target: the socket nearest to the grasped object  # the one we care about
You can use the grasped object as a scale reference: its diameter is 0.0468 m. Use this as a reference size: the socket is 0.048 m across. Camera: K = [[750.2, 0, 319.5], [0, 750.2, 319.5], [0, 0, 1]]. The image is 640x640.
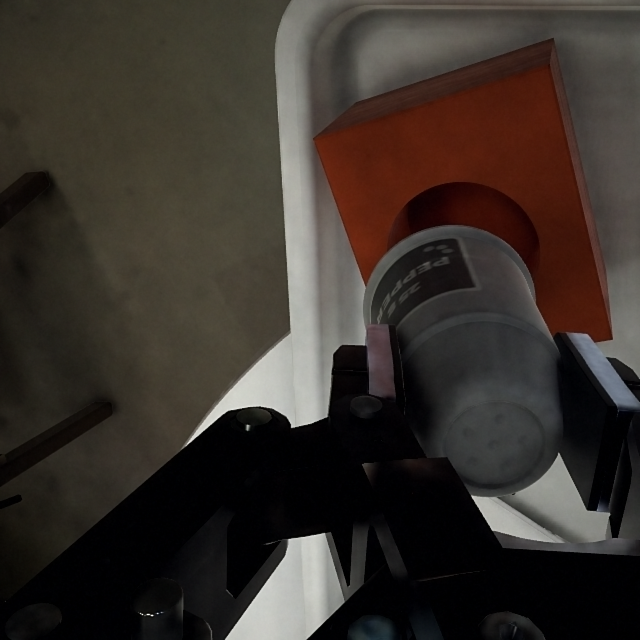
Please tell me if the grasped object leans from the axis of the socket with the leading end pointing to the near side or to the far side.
far side

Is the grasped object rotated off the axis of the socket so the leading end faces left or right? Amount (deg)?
left, 13 degrees

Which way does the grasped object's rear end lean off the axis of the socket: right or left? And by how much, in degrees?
right, 13 degrees

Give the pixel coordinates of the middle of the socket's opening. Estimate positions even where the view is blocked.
(461,255)

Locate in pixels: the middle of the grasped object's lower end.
(447,306)

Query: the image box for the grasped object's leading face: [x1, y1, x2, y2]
[363, 224, 533, 381]

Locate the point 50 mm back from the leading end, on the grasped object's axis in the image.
(476,391)

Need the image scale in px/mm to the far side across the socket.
2.9

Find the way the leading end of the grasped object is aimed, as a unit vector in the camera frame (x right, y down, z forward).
[0.04, -0.38, 0.92]

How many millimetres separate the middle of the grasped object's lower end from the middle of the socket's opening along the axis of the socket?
36 mm

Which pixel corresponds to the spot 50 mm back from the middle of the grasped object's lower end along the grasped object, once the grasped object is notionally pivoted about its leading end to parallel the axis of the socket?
(416,405)

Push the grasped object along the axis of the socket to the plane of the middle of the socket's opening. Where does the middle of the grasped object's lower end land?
(463,257)
